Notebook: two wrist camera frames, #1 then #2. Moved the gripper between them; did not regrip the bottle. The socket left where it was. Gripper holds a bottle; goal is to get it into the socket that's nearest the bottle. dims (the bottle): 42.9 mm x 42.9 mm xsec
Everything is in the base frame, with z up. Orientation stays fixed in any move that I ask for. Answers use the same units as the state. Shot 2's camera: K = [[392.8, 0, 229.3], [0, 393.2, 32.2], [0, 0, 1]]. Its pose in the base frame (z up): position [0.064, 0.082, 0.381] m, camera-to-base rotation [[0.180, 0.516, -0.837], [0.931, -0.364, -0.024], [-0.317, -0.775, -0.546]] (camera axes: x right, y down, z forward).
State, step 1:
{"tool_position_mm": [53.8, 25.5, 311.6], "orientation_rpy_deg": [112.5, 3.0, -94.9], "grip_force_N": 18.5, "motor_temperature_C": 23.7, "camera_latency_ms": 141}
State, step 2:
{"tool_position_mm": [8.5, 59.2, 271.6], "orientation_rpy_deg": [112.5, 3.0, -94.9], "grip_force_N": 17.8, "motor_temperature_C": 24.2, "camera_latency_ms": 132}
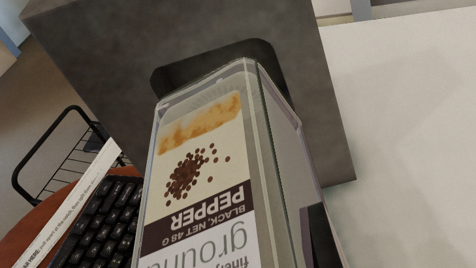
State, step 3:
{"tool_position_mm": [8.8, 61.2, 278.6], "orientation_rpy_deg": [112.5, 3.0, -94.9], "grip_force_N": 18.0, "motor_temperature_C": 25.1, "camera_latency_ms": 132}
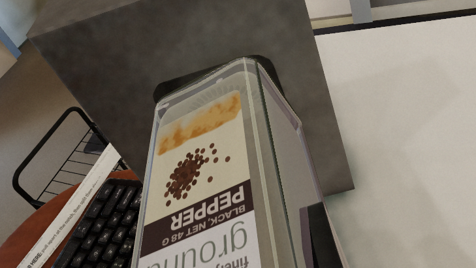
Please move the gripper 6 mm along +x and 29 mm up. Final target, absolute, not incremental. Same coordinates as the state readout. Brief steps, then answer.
Now at [8.8, 61.2, 278.6]
Move by [6.0, 0.0, 29.0]
x: 8.8 + 6.0 = 14.8
y: 61.2 + 0.0 = 61.2
z: 278.6 + 29.0 = 307.6
=> [14.8, 61.2, 307.6]
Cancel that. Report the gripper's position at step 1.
[53.8, 25.5, 311.6]
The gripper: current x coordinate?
8.8
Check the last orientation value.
[112.5, 3.0, -94.9]
